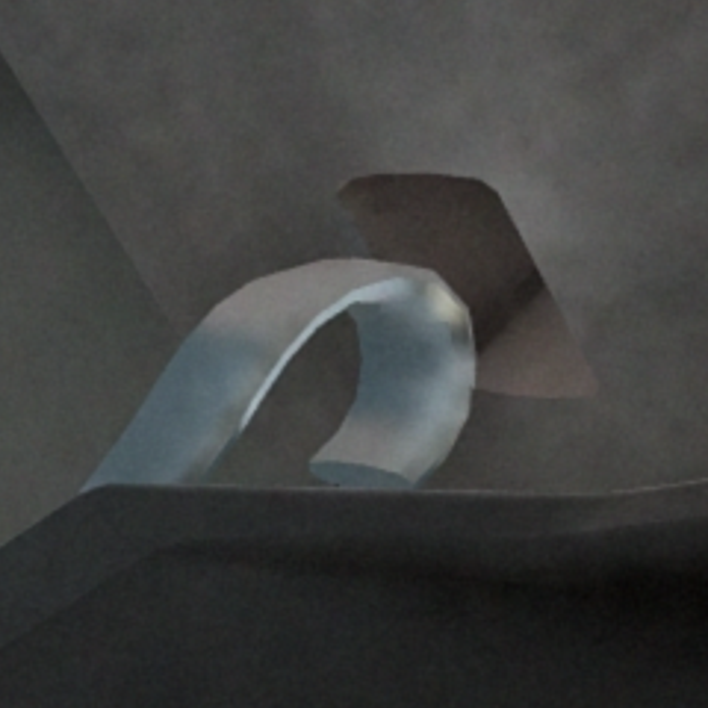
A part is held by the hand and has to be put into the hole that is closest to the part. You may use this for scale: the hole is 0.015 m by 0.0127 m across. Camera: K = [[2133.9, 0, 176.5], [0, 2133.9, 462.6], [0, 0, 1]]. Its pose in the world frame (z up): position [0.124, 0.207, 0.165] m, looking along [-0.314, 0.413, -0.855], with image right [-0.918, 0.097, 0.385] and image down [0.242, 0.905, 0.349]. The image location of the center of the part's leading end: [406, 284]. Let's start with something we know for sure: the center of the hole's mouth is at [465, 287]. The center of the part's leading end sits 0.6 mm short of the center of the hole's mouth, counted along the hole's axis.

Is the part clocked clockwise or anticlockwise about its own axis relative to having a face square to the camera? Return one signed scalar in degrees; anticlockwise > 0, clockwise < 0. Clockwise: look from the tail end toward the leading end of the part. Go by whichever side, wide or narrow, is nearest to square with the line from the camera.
-26

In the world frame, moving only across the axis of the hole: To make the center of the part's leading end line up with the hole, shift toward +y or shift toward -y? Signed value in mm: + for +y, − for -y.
0

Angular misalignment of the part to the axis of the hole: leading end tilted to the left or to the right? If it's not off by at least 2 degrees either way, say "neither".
left

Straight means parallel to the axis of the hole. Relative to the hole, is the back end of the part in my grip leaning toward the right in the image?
Yes

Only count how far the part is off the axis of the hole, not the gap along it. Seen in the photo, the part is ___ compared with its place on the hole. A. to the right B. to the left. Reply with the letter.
B

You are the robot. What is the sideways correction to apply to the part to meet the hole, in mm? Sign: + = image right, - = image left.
+2 mm

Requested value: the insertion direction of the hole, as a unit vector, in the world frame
[-0.88, -0.36, -0.30]

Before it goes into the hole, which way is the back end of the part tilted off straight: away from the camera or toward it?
The back end is tilted 8° away from the camera.

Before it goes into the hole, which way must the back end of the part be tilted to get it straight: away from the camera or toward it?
The back end must be tilted 8° toward the camera.

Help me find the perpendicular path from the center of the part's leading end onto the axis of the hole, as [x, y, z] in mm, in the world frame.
[-1.2, -0.2, 3.6]

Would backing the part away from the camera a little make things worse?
Yes

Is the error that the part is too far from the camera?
Yes

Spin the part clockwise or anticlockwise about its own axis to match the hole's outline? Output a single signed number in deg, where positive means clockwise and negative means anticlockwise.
+7

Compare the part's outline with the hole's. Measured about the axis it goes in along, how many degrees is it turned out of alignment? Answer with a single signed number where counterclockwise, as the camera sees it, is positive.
+7 degrees
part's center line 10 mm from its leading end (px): [301, 424]
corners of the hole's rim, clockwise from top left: [325, 174], [487, 171], [609, 404], [445, 387]
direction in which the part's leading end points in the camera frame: [0.59, -0.77, 0.25]
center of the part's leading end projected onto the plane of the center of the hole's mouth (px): [413, 277]
